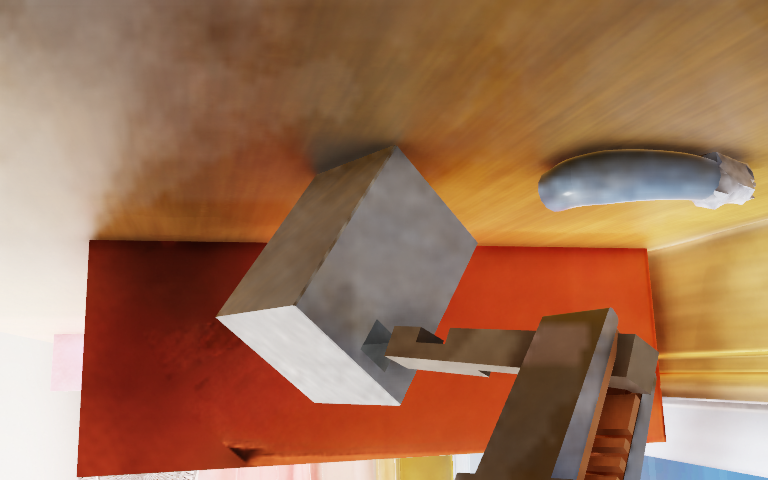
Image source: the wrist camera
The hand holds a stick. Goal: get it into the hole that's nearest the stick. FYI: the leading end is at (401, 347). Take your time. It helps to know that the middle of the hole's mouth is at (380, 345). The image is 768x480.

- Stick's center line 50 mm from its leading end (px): (546, 357)
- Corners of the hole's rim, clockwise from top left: (376, 318), (400, 342), (384, 372), (360, 349)
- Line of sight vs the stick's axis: 40°
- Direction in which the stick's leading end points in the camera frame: [-0.62, 0.08, 0.78]
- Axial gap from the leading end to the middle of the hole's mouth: 9 mm
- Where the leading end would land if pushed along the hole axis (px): (380, 348)
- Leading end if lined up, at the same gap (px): (401, 344)
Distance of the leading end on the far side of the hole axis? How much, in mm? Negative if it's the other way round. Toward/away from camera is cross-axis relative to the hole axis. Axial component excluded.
0
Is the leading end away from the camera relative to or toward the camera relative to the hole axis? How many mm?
0 mm
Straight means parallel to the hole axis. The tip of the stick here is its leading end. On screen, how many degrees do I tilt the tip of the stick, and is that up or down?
5°, down
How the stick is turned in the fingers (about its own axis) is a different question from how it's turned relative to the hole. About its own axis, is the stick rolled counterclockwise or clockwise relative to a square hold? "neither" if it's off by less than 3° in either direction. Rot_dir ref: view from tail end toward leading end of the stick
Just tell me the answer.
Counterclockwise
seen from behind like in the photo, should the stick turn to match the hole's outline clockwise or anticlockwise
clockwise
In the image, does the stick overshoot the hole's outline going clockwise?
No.
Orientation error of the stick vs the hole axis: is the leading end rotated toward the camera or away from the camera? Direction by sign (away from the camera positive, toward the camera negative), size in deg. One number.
+3
